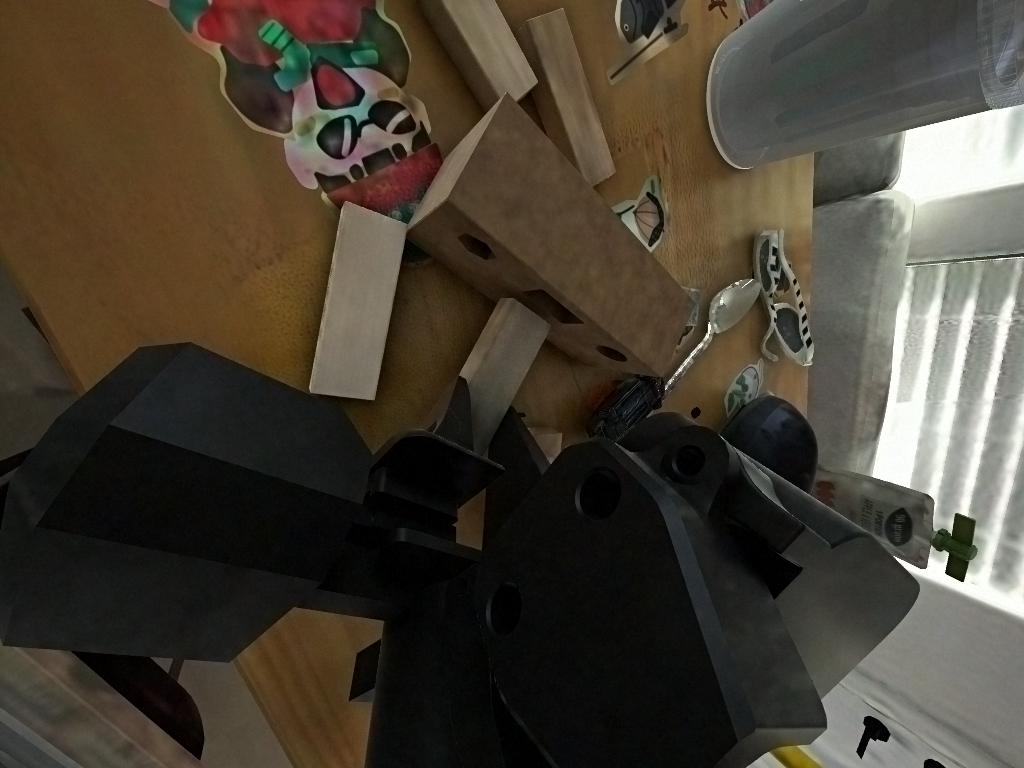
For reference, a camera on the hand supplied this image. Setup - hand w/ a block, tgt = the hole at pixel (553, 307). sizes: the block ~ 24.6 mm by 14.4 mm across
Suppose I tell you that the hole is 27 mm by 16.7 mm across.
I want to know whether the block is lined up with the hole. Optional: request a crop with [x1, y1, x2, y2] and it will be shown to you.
[420, 260, 630, 470]
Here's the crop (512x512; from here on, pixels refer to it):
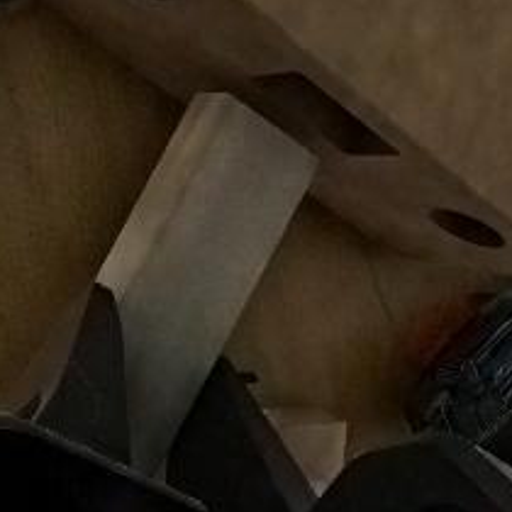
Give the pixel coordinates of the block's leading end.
(258, 126)
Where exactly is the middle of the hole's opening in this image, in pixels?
(324, 116)
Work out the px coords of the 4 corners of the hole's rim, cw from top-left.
(245, 77), (298, 70), (403, 155), (346, 154)
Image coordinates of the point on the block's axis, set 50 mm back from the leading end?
(137, 355)
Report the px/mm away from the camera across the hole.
1.9
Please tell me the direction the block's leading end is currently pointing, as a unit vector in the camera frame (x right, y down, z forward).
[0.47, -0.88, 0.05]
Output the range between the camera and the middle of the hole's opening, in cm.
16.6 cm
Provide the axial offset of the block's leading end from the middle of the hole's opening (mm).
3.1 mm
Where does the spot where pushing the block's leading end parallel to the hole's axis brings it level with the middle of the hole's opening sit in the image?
(265, 112)
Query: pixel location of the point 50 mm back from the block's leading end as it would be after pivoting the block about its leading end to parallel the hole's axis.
(140, 357)
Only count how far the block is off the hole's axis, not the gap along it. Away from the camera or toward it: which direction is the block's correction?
Toward the camera.
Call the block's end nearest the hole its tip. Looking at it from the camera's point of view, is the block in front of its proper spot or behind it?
behind
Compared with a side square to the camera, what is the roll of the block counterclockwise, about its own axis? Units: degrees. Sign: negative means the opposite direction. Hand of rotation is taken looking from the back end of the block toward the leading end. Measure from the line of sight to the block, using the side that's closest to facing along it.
-26
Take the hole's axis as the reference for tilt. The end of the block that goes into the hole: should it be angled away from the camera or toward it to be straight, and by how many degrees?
Away from the camera, 3°
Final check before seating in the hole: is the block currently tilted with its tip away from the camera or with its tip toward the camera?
It is tilted with its tip 3° toward the camera.
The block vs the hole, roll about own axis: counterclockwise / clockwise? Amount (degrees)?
Counterclockwise, 1°
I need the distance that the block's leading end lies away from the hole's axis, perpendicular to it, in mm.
16.7 mm
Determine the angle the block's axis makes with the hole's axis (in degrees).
3°
